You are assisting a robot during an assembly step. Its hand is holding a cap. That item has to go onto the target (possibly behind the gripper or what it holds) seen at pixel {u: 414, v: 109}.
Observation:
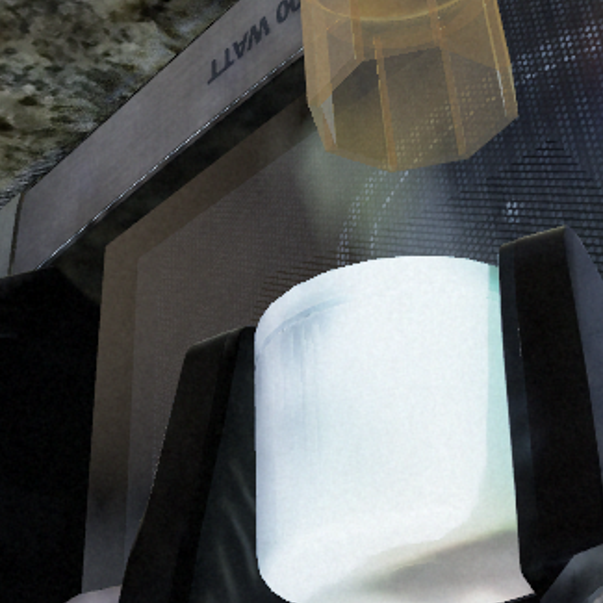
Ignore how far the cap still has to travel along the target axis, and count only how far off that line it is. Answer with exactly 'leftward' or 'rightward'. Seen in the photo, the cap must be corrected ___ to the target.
rightward

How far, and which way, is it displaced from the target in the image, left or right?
4.7 mm left

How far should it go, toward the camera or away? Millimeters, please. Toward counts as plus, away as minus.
+2.7 mm
